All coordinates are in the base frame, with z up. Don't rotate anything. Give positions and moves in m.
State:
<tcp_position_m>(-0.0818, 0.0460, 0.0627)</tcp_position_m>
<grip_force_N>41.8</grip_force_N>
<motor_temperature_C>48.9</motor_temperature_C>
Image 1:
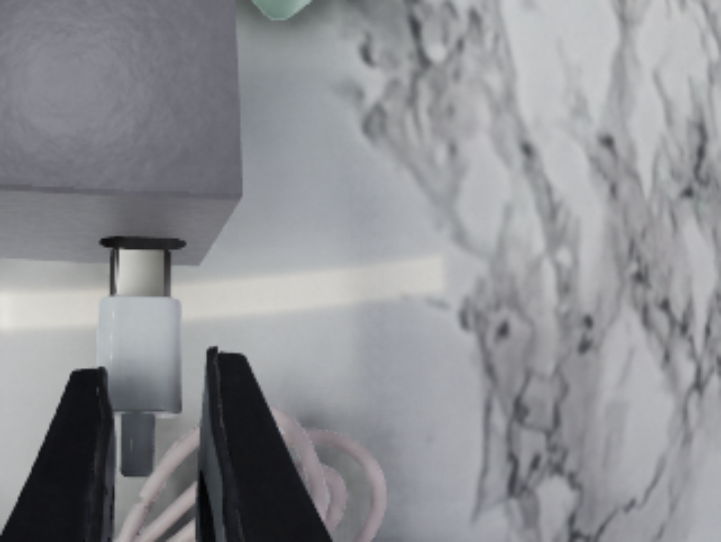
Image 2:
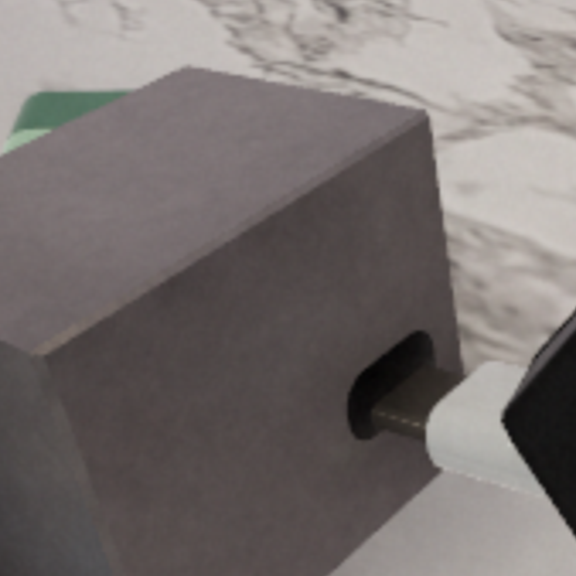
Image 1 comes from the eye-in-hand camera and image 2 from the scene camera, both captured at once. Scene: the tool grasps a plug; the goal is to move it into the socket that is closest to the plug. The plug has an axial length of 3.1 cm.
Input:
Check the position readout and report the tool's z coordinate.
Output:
0.0627 m
